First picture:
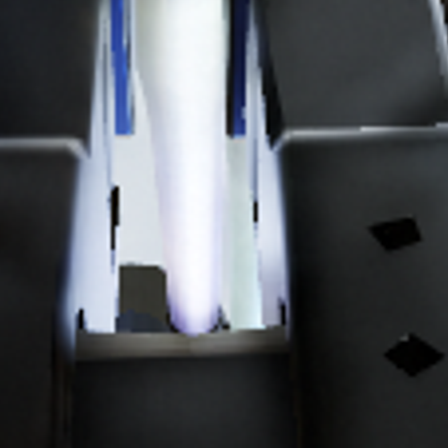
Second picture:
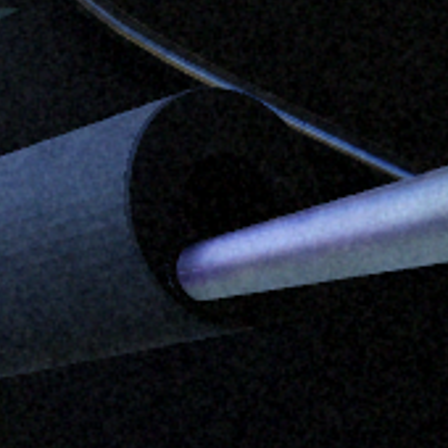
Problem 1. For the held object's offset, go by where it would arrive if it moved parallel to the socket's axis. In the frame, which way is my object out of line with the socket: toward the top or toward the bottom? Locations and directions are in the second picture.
bottom
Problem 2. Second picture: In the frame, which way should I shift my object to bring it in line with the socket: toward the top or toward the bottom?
top
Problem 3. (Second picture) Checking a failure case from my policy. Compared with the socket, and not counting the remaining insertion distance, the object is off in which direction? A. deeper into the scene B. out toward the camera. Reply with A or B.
B
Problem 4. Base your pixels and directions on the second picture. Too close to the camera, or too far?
Too close.
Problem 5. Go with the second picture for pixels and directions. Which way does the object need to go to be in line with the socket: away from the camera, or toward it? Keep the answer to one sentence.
It needs to go away from the camera.
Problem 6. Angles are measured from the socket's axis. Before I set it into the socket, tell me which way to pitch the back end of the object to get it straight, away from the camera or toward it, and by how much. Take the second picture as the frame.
Toward the camera by 2.1°
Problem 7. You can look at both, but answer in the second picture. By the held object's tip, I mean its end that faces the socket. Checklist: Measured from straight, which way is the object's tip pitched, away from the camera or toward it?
The tip is pitched 2.1° toward the camera.
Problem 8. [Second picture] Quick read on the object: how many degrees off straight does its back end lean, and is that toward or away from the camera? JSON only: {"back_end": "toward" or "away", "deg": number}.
{"back_end": "away", "deg": 2.1}
